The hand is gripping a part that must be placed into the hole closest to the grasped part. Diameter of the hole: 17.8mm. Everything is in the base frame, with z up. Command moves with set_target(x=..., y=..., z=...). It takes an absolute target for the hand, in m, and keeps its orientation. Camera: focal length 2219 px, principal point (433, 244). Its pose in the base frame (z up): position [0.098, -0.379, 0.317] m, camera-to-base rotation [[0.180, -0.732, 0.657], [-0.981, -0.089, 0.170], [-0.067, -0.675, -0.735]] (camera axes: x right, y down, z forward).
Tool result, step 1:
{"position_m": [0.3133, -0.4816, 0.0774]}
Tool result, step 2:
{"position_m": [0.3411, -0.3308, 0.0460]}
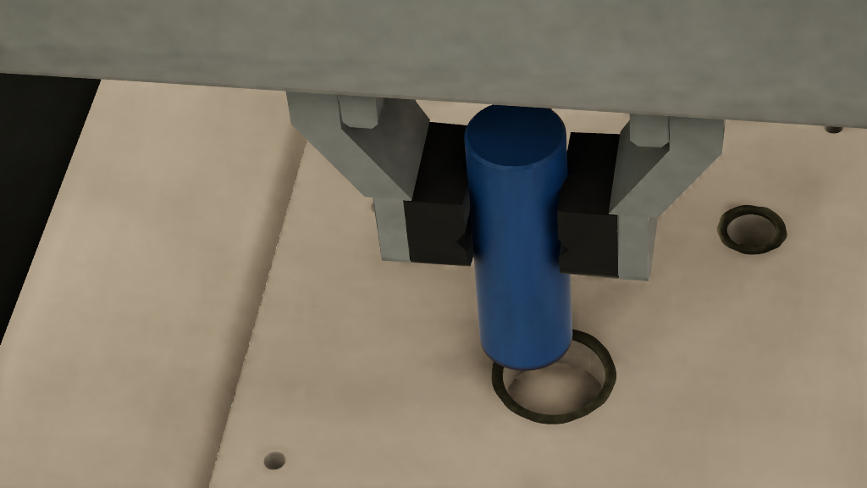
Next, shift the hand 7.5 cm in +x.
set_target(x=0.4161, y=-0.3308, z=0.0460)
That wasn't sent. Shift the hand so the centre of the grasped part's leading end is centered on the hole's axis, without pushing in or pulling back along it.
set_target(x=0.3398, y=-0.3356, z=0.0460)
